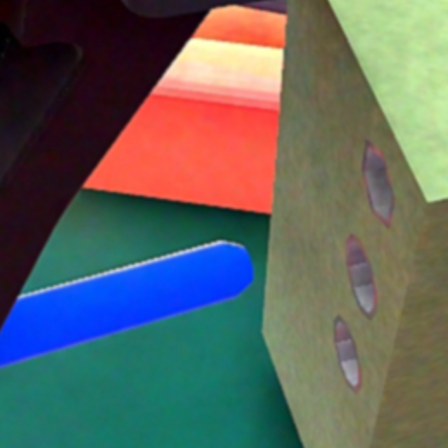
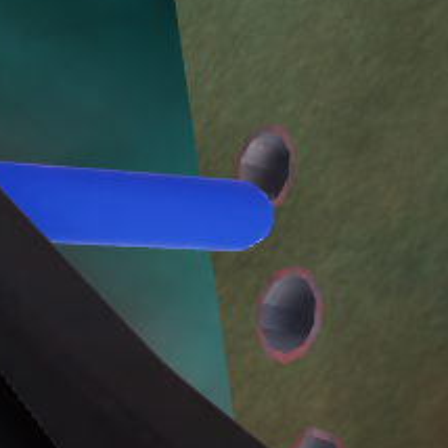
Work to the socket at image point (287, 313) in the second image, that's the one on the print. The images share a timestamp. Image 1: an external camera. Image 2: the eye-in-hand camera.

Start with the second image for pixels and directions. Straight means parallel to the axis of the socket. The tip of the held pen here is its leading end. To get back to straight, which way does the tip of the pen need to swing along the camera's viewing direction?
Away from the camera
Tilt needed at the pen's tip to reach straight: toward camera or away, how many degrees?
Away, 3.4°
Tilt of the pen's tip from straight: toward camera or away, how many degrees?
Toward, 3.4°
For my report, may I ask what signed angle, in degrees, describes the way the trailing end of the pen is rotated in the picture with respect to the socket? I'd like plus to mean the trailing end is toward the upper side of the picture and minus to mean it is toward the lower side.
-8.2°
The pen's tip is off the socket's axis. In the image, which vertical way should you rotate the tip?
Down
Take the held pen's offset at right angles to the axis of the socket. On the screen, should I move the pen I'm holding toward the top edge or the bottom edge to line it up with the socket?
bottom
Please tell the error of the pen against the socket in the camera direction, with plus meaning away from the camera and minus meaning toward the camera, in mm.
-5.6 mm
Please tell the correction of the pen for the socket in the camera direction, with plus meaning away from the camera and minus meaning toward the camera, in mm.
+5.6 mm
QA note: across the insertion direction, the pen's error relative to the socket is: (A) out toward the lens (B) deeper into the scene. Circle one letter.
A
